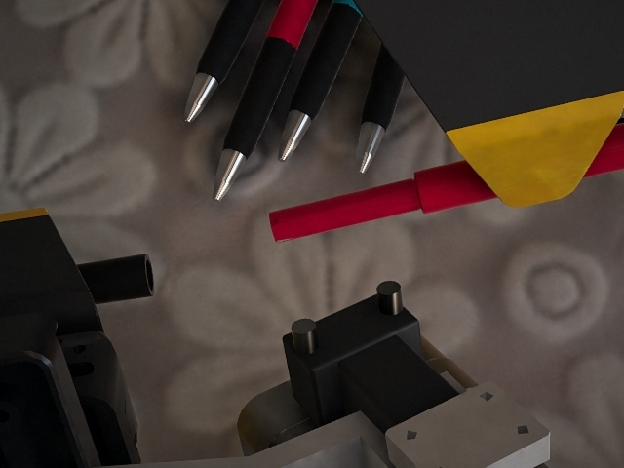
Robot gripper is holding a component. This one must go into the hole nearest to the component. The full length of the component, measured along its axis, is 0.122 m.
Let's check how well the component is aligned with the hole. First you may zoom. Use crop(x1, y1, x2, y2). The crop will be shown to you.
crop(40, 10, 370, 340)
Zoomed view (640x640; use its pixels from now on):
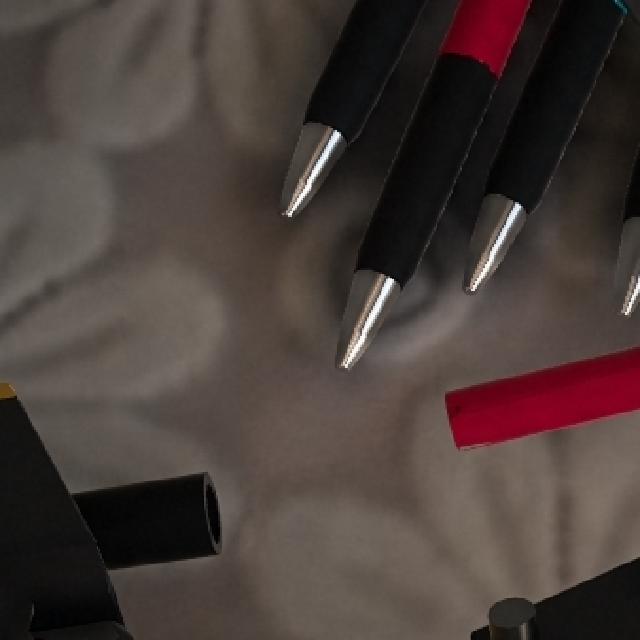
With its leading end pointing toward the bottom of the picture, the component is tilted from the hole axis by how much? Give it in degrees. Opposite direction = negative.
+4
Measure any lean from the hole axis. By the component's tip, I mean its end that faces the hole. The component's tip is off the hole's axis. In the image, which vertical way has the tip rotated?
Down
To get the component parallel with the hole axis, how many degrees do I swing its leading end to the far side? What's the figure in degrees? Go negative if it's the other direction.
-7
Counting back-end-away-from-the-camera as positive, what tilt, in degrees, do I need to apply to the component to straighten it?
7 degrees
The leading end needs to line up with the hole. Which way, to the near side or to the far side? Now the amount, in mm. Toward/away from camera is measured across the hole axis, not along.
near side, 0.7 mm
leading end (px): [453, 421]
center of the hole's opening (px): [213, 514]
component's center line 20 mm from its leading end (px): [614, 384]
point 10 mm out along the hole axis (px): [294, 501]
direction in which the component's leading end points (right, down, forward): [-0.97, 0.22, 0.12]
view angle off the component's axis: 81°
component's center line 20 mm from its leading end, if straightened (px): [616, 396]
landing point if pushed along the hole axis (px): [205, 459]
